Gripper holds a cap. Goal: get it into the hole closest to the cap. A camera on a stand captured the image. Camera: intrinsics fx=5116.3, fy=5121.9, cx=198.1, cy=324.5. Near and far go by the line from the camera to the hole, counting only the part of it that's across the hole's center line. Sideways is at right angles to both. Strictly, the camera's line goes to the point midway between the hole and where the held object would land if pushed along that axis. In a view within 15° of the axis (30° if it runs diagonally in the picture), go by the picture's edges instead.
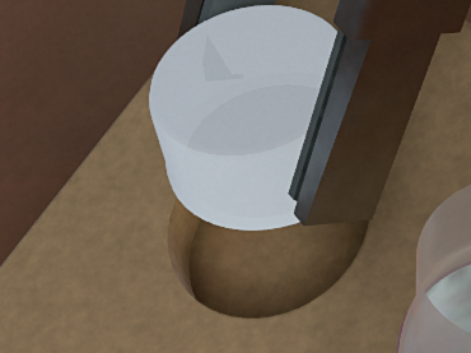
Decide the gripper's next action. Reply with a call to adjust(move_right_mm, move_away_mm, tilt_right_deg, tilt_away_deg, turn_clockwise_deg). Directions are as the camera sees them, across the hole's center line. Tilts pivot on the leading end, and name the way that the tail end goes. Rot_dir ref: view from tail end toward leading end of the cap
adjust(-8.3, -5.9, -13, -9, 0)

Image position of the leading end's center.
(271, 150)

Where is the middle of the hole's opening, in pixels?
(268, 221)

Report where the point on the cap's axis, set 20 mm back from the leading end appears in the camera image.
(249, 78)

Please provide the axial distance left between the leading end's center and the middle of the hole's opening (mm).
10.4 mm

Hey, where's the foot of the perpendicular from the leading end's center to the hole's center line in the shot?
(250, 197)

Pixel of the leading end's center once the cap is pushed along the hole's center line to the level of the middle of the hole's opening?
(288, 175)
